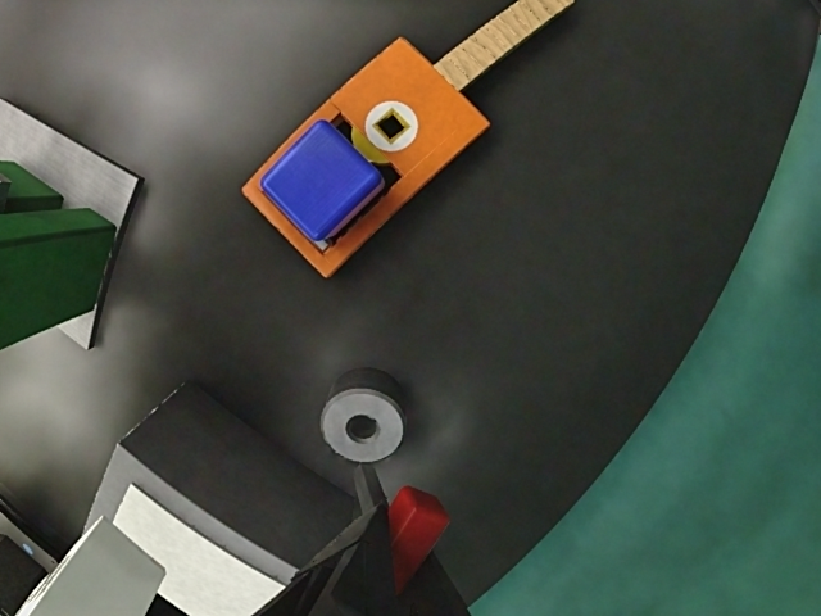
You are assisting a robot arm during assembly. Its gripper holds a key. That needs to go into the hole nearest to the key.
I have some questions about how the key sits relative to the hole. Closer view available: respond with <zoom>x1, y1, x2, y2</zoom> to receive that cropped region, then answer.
<zoom>320, 380, 480, 540</zoom>
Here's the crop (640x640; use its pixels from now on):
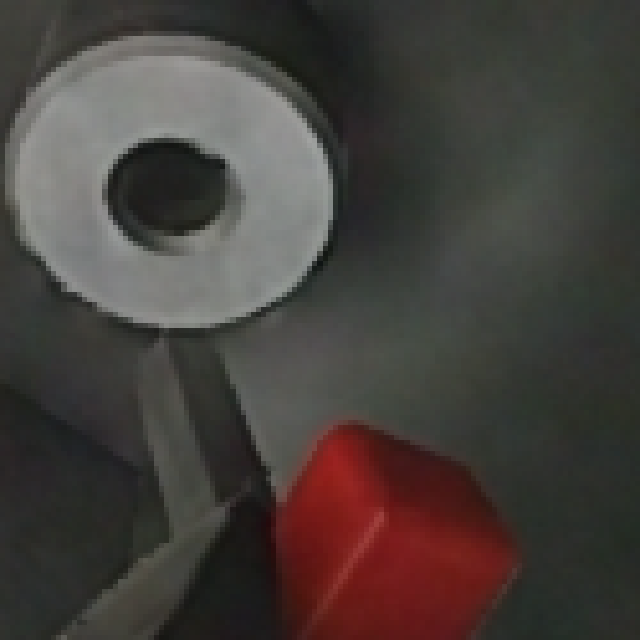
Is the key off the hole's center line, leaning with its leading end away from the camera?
yes
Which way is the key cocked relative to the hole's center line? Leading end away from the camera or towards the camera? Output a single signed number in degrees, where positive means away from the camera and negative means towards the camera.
+13
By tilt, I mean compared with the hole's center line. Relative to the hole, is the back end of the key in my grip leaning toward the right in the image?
Yes
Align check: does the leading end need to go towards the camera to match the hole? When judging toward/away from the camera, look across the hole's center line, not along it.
yes
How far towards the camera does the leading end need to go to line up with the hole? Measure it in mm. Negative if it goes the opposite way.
+7.3
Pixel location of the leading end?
[177, 367]
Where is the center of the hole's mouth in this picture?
[173, 197]
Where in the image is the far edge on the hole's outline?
[165, 251]
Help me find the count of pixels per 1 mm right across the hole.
7.9
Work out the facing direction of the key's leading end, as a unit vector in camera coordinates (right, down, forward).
[-0.23, -0.05, 0.97]
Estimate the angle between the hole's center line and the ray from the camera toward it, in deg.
31°
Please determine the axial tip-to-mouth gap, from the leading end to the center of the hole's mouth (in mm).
26.1 mm
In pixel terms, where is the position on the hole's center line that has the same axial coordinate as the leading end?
[154, 312]
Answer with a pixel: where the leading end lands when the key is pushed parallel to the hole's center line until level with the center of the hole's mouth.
[192, 249]
